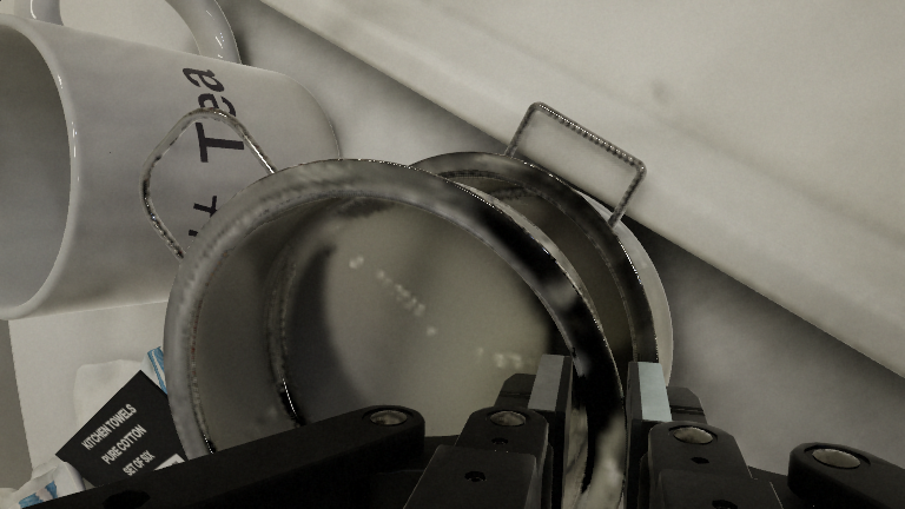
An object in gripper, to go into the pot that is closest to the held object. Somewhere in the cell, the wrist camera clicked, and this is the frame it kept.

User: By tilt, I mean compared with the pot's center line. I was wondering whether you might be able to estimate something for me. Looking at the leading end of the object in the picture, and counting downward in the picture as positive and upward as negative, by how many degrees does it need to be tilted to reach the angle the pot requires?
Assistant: +14°
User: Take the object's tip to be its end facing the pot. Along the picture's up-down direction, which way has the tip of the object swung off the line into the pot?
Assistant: Upward
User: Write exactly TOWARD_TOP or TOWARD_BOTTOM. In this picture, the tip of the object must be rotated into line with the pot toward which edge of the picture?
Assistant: TOWARD_BOTTOM
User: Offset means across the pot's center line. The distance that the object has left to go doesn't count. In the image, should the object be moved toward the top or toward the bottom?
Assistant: Bottom
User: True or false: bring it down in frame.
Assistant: True
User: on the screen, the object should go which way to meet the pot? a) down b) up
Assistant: a
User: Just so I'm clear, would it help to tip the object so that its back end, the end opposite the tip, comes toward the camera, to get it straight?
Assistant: No
